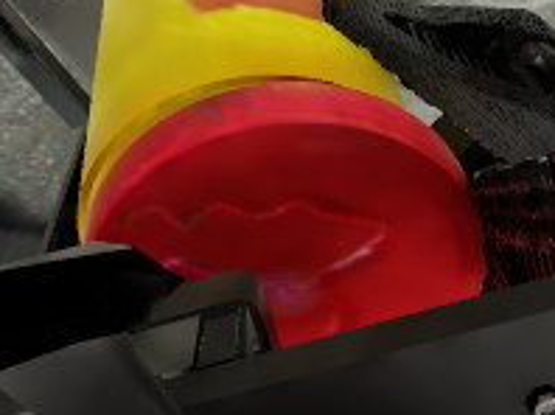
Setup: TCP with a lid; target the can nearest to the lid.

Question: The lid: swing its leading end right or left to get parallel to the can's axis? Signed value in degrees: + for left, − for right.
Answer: 0

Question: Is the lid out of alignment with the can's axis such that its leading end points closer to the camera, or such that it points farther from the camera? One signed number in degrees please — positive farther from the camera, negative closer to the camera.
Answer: 6

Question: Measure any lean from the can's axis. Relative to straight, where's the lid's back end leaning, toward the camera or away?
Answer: It's leaning toward the camera.
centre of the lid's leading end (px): [282, 252]
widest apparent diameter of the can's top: 357 px
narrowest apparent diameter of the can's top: 257 px
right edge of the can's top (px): [434, 197]
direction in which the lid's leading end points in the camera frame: [-0.09, -0.57, 0.81]
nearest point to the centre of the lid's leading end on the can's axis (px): [262, 250]
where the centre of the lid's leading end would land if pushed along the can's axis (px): [277, 225]
